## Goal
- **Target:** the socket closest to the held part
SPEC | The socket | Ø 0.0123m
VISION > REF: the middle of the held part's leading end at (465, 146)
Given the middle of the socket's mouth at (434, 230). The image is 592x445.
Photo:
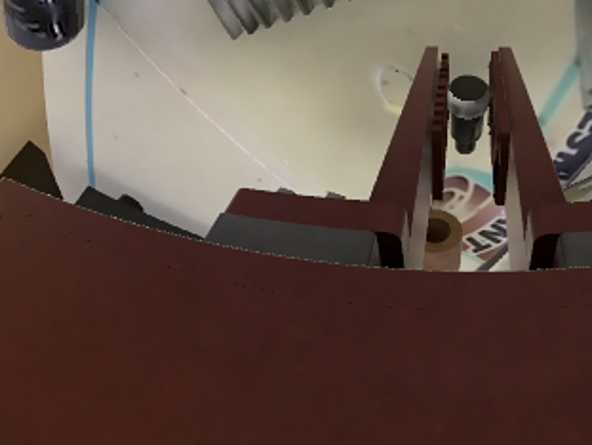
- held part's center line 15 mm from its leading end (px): (466, 117)
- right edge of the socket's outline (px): (451, 230)
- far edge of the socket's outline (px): (435, 217)
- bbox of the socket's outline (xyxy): [418, 217, 450, 243]
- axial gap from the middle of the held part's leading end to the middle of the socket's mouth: 41 mm
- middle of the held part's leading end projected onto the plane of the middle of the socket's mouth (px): (461, 222)

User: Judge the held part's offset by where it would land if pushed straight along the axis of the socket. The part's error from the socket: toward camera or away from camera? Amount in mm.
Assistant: Away from camera, 4 mm.

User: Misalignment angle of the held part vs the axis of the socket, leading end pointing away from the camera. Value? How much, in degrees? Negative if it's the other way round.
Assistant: 10
